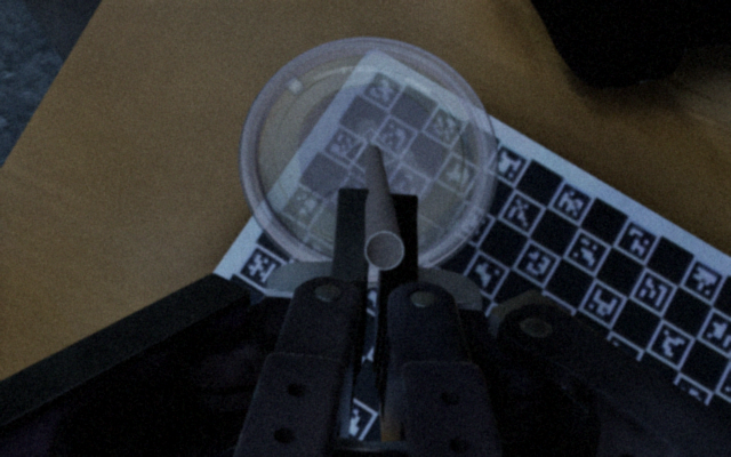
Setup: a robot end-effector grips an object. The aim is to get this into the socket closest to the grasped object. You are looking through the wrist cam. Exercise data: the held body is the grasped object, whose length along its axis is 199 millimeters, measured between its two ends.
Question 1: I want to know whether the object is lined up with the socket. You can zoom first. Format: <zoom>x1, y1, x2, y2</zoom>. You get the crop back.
<zoom>300, 80, 420, 200</zoom>
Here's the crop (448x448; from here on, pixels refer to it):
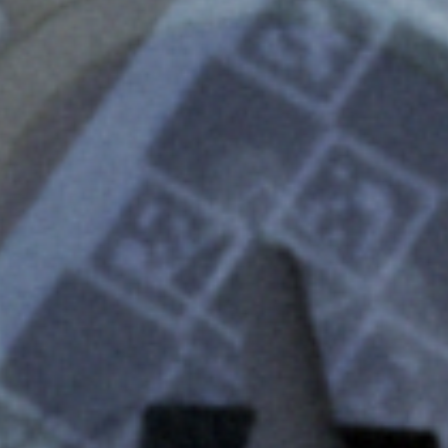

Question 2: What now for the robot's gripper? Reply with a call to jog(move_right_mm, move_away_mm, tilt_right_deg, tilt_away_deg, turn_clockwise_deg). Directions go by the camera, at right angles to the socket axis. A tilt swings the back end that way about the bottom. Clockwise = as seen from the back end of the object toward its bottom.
jog(-0.2, 1.0, -1, 24, 0)
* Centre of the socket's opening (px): (270, 264)
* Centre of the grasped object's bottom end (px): (271, 269)
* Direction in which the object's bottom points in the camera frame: [0.00, -0.16, 0.99]
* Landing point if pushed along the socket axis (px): (270, 273)
